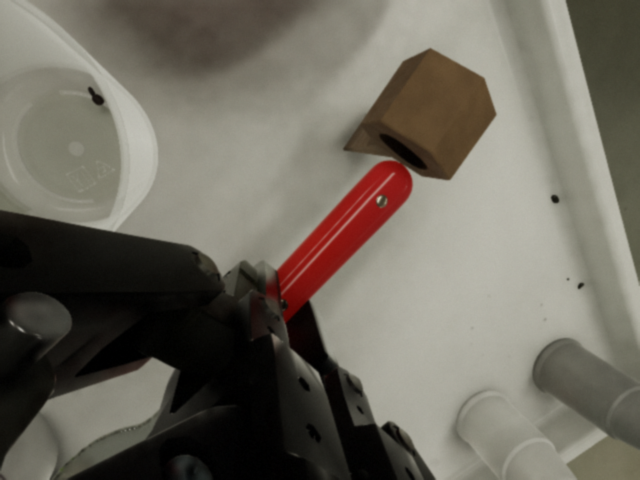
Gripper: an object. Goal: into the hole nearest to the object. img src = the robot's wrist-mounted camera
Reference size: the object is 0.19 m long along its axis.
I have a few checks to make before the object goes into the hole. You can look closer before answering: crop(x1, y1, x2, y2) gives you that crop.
crop(270, 70, 510, 310)
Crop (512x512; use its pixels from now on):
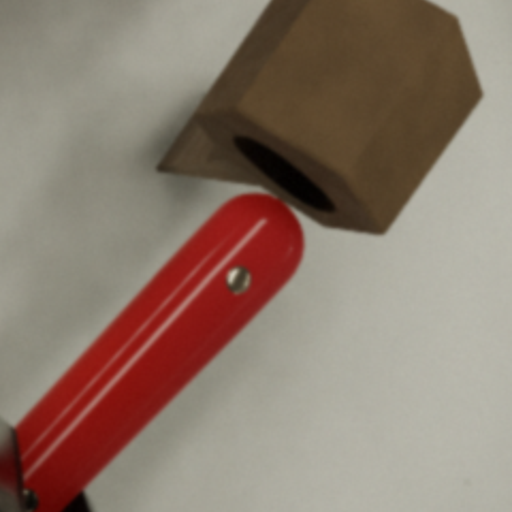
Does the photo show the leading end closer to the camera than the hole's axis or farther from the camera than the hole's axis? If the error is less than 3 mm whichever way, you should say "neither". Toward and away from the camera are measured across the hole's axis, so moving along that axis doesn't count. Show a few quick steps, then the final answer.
Leading end at (287, 210), hole at (284, 175)
Gap along the axis ≈ 3.3 mm
Pushed straight in, it lands at (298, 193)
Its miss has a component of 7.5 px farther from the camera
Scale that way ≈ 1.53 px/mm
Offset = 7.5 / 1.53 = 4.9 mm
Final answer: Farther
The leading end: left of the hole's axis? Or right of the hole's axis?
Right
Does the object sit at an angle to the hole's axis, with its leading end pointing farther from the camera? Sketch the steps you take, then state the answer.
If it were straight, the object would be seen about 77° from end-on
It's seen about 66° from end-on
Its tail end leans 77 - 66 = 11° closer to the camera, so its leading end points farther from the camera
Final answer: Yes
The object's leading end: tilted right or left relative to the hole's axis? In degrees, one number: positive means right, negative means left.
9
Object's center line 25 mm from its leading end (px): (188, 313)
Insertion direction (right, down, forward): [0.57, -0.82, -0.06]
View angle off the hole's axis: 76 degrees
